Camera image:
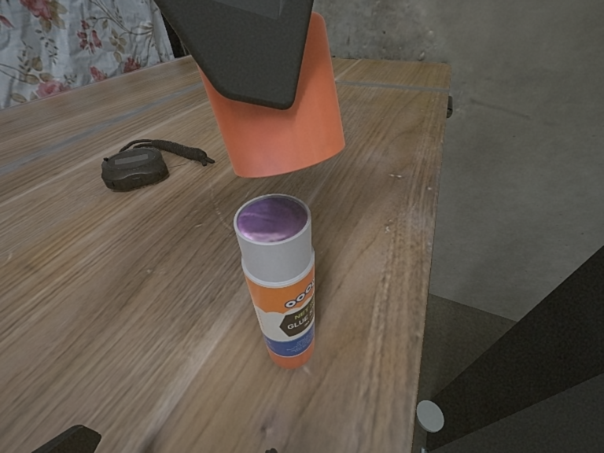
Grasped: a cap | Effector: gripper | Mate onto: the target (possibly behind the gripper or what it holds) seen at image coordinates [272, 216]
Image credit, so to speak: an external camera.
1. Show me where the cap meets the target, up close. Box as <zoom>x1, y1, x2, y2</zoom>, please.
<zoom>200, 50, 500, 350</zoom>
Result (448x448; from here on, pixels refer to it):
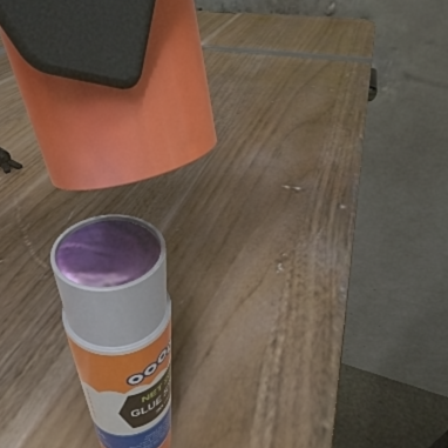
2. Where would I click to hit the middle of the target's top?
(108, 248)
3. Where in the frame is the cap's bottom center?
(133, 158)
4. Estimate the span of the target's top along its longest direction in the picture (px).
117 px
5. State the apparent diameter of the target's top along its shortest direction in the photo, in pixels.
75 px
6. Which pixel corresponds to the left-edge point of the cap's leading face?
(52, 179)
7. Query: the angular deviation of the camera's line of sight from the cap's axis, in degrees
77°
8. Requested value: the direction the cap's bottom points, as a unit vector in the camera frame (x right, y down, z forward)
[0.23, 0.85, 0.47]
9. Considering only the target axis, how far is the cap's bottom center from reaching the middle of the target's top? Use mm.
23.2 mm
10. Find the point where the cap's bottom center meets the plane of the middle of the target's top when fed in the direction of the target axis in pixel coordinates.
(140, 263)
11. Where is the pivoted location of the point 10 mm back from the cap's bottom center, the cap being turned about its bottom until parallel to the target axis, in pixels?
(128, 95)
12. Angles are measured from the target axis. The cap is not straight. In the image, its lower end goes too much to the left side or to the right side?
right
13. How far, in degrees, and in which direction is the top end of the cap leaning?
10° to the left
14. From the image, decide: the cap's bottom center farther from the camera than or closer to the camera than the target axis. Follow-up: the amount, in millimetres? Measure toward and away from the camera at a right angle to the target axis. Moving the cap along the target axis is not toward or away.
Closer, 5.8 mm
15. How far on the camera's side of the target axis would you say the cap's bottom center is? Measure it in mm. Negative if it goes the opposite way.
5.8
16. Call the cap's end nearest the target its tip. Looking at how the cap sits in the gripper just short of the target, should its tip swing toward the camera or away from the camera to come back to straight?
Its tip should swing 15° away from the camera.
